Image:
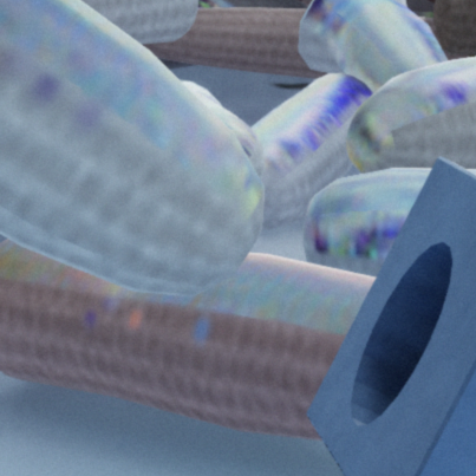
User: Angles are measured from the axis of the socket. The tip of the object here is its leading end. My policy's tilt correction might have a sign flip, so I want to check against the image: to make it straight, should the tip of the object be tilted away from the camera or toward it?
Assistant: The tip should be tilted away from the camera.

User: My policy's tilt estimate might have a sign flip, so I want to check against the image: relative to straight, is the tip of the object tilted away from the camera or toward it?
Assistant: The tip is tilted toward the camera.

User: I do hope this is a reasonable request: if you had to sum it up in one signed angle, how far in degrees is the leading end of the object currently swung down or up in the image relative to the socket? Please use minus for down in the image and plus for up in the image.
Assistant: -7.6°

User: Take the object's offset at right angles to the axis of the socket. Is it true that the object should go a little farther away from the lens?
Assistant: No

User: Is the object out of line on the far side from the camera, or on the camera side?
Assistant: On the far side from the camera, 2 mm.

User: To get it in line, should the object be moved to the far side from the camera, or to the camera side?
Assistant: To the camera side, 2 mm.

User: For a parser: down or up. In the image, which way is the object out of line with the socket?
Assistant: up

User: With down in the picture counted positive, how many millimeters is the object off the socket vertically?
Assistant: -1 mm
